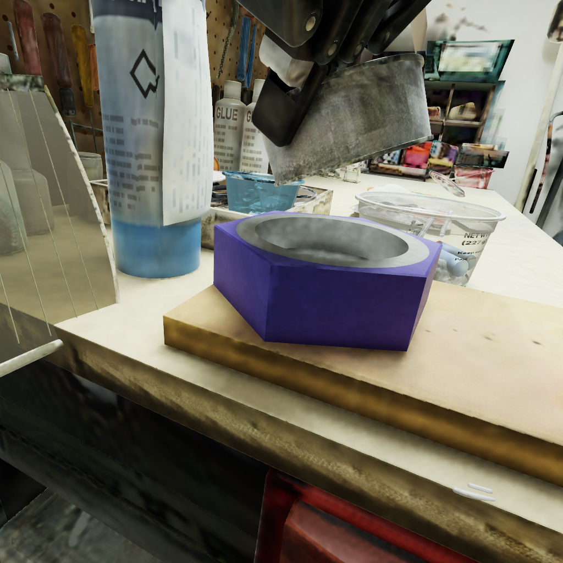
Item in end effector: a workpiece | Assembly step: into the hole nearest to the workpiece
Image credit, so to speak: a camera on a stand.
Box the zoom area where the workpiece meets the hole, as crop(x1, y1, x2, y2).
crop(210, 0, 540, 330)
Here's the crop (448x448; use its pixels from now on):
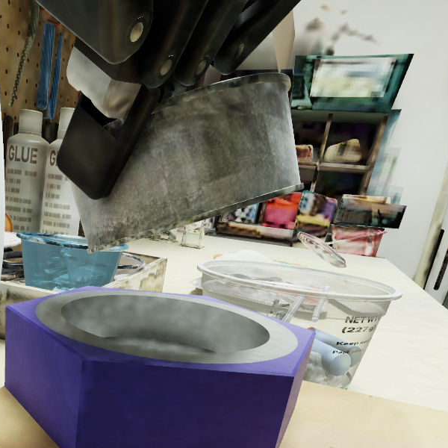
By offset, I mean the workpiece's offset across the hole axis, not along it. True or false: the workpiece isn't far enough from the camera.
False
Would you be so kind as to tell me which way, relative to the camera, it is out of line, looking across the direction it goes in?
Away from the camera
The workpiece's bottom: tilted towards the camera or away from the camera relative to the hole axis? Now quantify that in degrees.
3 degrees towards
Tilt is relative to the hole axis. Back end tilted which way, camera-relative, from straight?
Away from the camera.
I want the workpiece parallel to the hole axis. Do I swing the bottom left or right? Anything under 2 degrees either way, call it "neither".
Left
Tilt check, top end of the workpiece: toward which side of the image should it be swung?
Right
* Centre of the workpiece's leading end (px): (189, 223)
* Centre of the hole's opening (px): (163, 318)
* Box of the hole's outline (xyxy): [61, 295, 269, 352]
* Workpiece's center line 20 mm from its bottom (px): (177, 170)
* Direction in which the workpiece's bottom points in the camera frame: [0.28, 0.92, 0.27]
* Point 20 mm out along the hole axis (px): (170, 269)
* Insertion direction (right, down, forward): [-0.09, 0.92, 0.38]
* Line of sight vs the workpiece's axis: 90 degrees
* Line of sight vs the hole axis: 76 degrees
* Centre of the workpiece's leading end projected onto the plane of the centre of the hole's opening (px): (174, 316)
